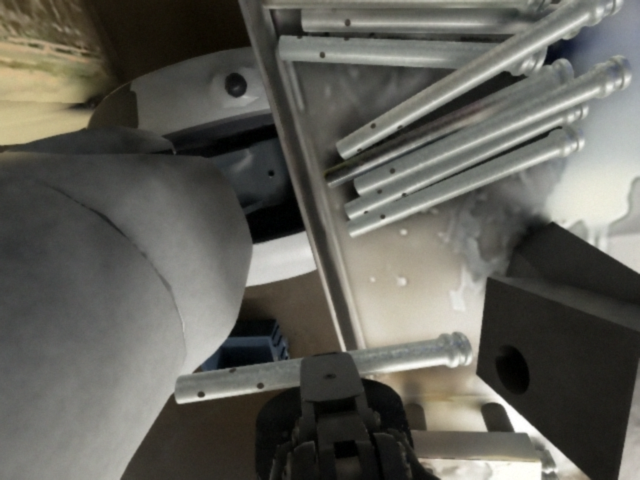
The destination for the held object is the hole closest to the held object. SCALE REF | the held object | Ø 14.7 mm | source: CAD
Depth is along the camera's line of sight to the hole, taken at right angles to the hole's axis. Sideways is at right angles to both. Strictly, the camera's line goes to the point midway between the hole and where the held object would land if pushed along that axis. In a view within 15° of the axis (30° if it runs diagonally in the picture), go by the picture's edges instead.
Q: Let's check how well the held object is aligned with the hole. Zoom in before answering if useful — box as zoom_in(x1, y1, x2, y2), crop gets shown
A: zoom_in(350, 250, 570, 470)
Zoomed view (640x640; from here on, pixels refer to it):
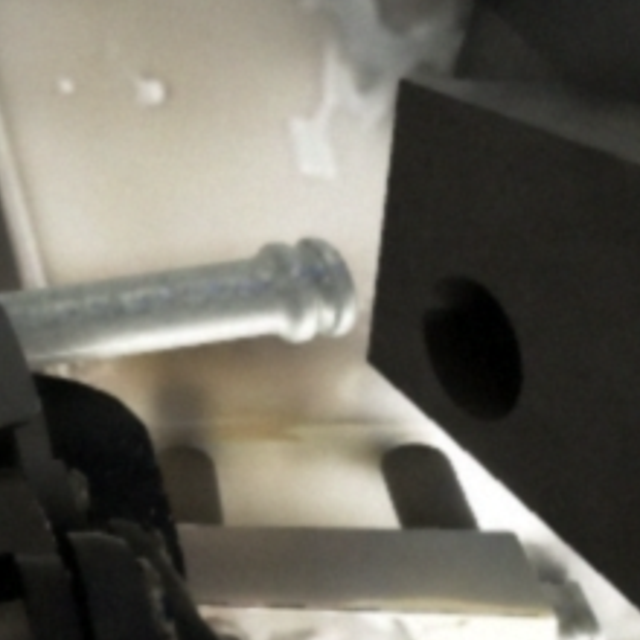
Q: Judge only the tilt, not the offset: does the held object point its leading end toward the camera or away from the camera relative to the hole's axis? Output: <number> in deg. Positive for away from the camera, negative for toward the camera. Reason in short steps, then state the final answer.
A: If it were straight, the held object would be seen about 60° from end-on
It's seen about 64° from end-on
Its back end leans 64 - 60 = 4° away from the camera, so its leading end points toward the camera
Answer: -4
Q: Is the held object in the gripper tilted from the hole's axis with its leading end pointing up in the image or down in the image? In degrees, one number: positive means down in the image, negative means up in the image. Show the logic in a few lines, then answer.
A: Leading end at (332, 284)
30 mm back along its center line: (147, 311)
If it were straight, that would be at (148, 282)
The difference has a component of 28.4 px down in the image
At about 6.93 px/mm, that's 28.4 / 6.93 = 4.1 mm
Its back end leans asin(4.1 / 30) = 8° that way, so its leading end points up in the image
Answer: -8
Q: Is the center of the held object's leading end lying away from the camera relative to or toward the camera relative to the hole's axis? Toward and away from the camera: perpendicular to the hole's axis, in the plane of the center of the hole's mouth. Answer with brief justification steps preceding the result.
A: Leading end at (332, 284), hole at (469, 346)
Gap along the axis ≈ 16.0 mm
Pushed straight in, it lands at (428, 284)
Its miss has a component of 28.7 px away from the camera
Scale that way ≈ 4.37 px/mm
Offset = 28.7 / 4.37 = 6.6 mm
Answer: away
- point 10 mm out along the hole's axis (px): (406, 346)
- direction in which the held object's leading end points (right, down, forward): [0.99, -0.12, 0.07]
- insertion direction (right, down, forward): [0.99, 0.04, 0.10]
